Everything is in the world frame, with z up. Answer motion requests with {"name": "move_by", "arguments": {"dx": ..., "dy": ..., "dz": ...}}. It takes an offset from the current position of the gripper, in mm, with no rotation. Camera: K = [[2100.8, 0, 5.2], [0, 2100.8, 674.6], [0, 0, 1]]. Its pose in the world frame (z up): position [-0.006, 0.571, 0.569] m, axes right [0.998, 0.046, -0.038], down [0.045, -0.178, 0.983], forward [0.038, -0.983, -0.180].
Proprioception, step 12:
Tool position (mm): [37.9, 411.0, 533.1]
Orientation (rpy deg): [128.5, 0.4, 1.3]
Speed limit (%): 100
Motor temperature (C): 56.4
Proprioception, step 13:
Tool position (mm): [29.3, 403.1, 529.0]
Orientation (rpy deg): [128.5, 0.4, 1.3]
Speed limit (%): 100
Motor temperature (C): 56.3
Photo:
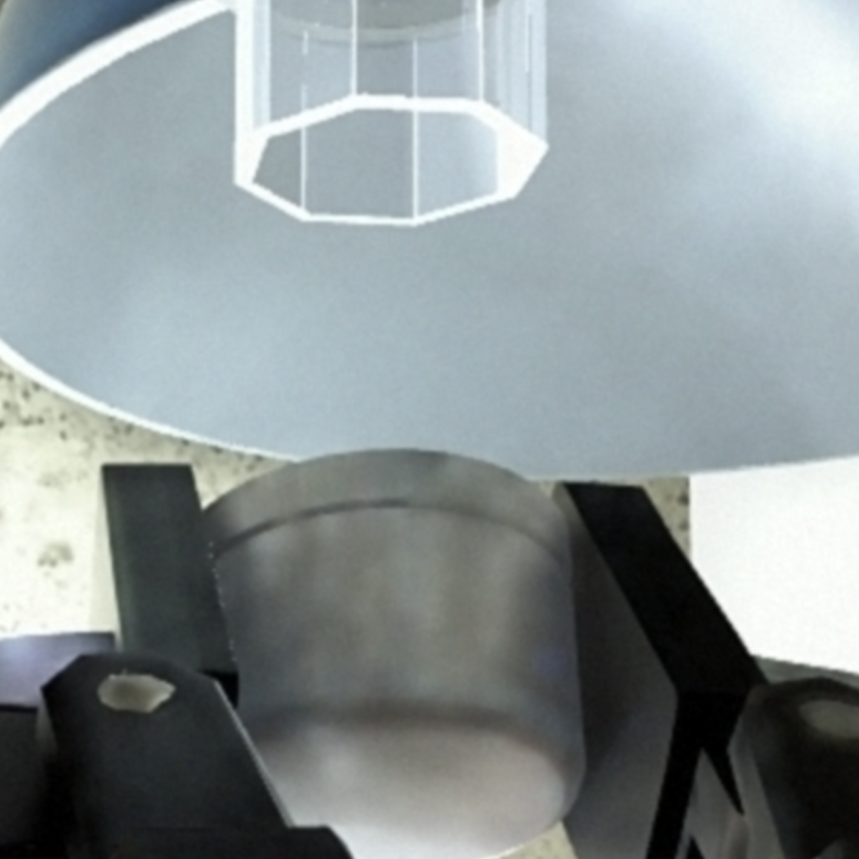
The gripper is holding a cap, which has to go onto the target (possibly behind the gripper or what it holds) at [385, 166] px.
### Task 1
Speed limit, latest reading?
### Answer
100%
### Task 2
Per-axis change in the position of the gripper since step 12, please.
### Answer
[-8.6, -7.9, -4.1]
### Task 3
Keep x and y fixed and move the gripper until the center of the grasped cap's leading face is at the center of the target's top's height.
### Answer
{"name": "move_by", "arguments": {"dx": 0.0, "dy": 0.0, "dz": -35.5}}
